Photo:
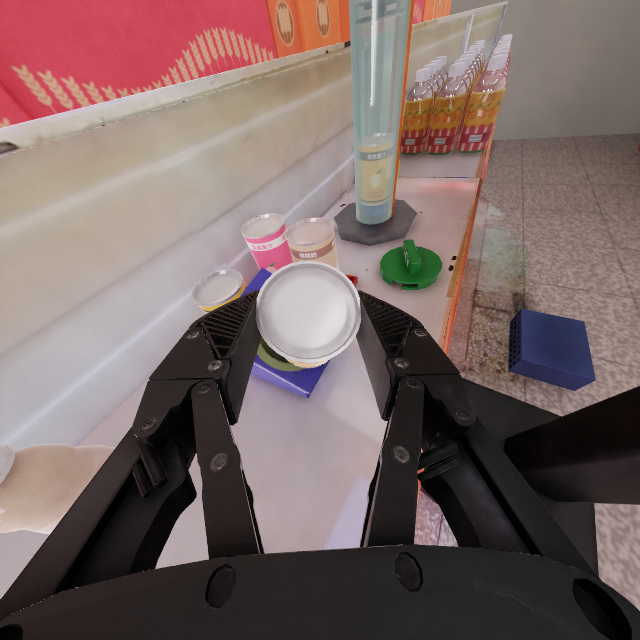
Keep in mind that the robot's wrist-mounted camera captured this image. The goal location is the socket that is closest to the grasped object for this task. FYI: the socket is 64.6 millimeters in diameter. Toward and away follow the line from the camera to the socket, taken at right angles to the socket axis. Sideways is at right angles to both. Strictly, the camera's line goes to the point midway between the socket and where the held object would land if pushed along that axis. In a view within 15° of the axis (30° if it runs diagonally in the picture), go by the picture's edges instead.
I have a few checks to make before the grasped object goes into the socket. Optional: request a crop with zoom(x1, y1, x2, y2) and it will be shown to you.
zoom(240, 250, 400, 410)
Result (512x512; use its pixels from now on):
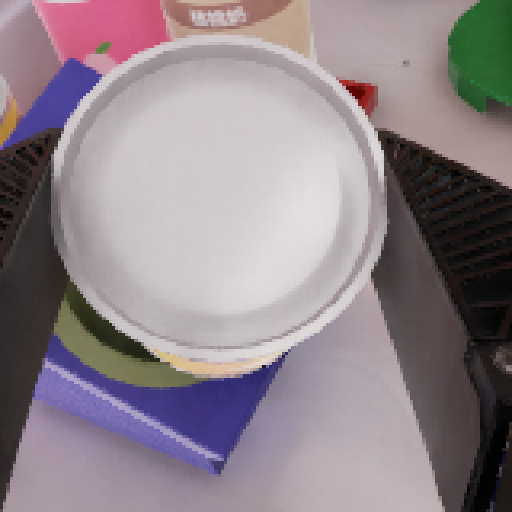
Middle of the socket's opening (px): (164,258)
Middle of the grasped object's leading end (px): (219,277)
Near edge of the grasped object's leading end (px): (172,367)
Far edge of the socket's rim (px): (211,175)
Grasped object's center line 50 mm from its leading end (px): (220,241)
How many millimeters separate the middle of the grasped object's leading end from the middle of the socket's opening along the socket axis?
Hard to tell from this far: about 0 to 23 mm. A closer look would settle it.
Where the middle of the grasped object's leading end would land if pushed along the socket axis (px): (216,281)
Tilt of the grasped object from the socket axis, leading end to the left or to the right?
Right
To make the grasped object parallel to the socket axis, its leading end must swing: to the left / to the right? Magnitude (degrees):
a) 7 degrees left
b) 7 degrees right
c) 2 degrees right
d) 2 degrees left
a
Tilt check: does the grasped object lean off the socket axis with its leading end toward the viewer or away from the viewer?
Away
